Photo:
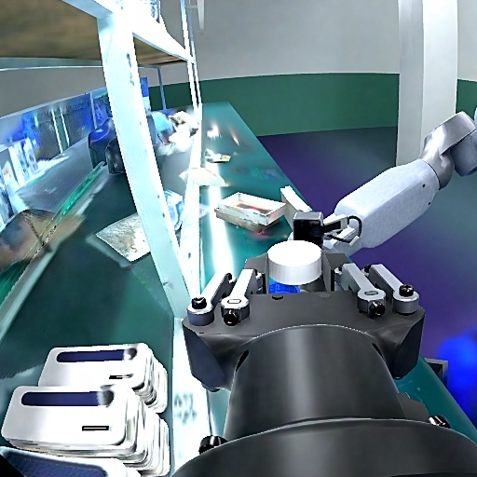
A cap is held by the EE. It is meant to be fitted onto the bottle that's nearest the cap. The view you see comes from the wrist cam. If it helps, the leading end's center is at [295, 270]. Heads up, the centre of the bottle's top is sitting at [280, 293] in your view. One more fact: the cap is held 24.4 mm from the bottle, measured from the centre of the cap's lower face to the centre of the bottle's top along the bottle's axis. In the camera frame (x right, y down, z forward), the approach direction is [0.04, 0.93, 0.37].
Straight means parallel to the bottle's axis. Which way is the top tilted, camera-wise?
Away from the camera.
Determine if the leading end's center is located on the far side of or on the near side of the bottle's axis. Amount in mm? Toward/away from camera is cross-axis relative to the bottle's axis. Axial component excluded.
Near side, 6.9 mm
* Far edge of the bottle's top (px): [280, 281]
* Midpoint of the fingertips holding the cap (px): [294, 254]
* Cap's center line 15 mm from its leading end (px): [294, 251]
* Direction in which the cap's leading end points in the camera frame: [0.03, 0.96, 0.29]
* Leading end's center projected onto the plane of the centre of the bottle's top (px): [296, 298]
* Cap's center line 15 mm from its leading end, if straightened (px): [294, 252]
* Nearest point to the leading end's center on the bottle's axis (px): [278, 266]
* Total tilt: 5°
